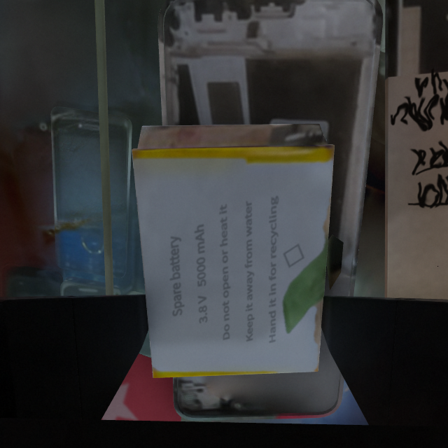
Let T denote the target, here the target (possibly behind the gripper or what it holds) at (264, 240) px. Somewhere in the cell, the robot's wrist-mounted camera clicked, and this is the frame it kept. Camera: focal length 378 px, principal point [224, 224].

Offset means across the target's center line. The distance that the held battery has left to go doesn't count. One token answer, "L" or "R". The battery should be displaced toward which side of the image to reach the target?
R
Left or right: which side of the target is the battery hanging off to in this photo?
left
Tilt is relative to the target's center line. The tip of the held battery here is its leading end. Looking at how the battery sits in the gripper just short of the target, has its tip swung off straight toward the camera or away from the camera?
Its tip has swung 2° toward the camera.
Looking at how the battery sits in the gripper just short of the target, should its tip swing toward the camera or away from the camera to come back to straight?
Its tip should swing 2° away from the camera.
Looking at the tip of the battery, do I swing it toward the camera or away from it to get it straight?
Away
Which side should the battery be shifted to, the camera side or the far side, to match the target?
The camera side, 3.3 mm.
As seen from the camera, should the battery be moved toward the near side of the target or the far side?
near
